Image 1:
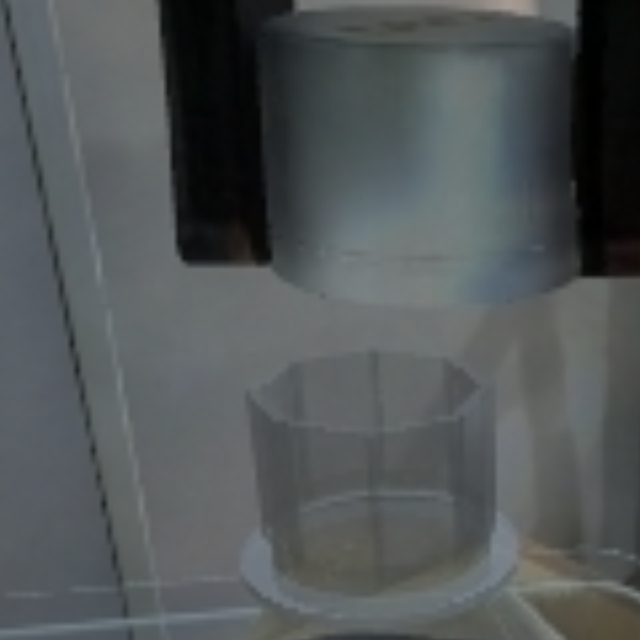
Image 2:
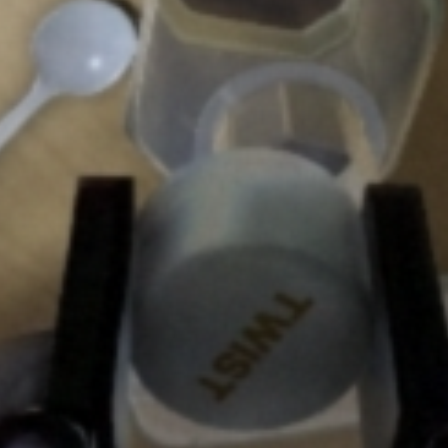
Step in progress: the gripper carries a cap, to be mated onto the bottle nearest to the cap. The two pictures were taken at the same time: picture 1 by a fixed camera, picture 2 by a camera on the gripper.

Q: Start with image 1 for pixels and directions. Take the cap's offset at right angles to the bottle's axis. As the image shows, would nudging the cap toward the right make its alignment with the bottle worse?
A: Yes

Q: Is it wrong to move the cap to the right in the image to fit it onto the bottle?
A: Yes

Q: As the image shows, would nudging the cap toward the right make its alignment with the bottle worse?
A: Yes

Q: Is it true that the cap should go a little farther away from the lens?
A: Yes

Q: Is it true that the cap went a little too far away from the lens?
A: No
